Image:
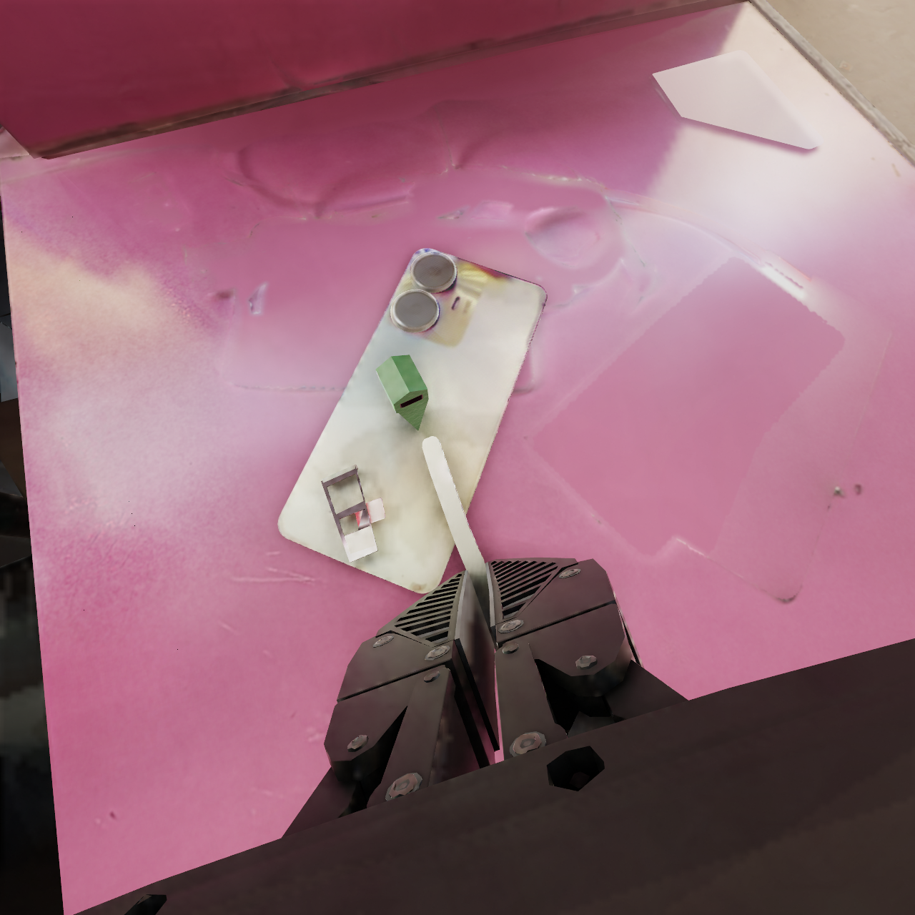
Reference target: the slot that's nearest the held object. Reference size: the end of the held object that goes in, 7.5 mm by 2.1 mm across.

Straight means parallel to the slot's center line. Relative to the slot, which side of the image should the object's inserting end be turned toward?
Left
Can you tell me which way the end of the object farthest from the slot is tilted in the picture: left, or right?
Left
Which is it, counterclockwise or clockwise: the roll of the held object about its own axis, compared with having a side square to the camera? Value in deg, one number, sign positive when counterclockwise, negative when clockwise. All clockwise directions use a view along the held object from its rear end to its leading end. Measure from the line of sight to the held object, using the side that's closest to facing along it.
11
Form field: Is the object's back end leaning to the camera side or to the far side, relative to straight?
The back end leans 5° to the far side.
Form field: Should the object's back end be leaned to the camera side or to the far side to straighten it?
The back end should be leaned 5° to the camera side.
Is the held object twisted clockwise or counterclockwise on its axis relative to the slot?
counterclockwise
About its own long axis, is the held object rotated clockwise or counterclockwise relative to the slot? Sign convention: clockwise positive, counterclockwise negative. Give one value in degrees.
-15
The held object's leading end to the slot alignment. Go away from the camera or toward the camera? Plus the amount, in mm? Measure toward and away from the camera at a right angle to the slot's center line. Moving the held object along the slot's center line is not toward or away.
toward, 2.4 mm
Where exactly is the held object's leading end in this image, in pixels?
(428, 437)
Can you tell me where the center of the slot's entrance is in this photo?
(411, 401)
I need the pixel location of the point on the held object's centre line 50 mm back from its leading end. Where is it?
(473, 562)
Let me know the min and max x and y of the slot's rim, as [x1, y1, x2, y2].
[400, 394, 422, 408]
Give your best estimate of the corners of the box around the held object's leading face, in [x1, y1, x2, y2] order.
[421, 434, 436, 441]
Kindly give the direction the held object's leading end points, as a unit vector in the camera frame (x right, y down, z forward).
[-0.34, -0.92, 0.18]
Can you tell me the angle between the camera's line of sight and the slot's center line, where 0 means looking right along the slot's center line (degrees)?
65°
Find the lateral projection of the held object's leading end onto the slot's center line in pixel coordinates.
(429, 435)
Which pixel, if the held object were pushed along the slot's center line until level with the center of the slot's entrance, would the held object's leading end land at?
(411, 404)
